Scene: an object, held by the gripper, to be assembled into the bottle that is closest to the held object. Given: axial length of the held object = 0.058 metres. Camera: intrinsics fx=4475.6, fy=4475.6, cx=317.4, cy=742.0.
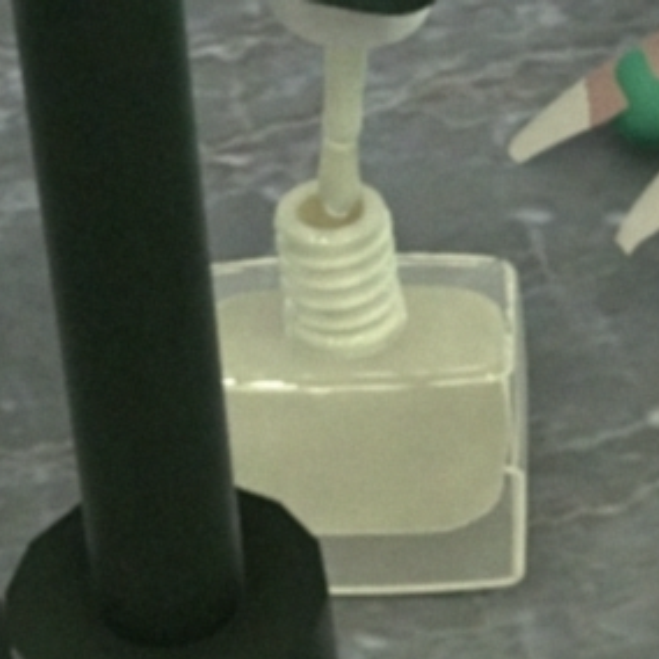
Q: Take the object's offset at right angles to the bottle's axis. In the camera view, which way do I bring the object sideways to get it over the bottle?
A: To the left
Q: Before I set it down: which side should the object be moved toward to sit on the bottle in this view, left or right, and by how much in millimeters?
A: Left, 0.7 millimeters
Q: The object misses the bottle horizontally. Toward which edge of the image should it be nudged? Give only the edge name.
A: left
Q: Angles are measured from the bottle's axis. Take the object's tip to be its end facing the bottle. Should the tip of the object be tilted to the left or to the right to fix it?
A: The tip should be tilted to the right.
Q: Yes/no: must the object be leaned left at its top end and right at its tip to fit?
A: yes
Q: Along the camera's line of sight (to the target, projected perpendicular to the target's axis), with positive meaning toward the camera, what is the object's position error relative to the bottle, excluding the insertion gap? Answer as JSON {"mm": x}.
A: {"mm": 4.4}
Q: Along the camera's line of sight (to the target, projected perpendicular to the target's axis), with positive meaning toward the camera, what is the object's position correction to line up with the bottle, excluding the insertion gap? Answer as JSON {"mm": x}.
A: {"mm": -4.4}
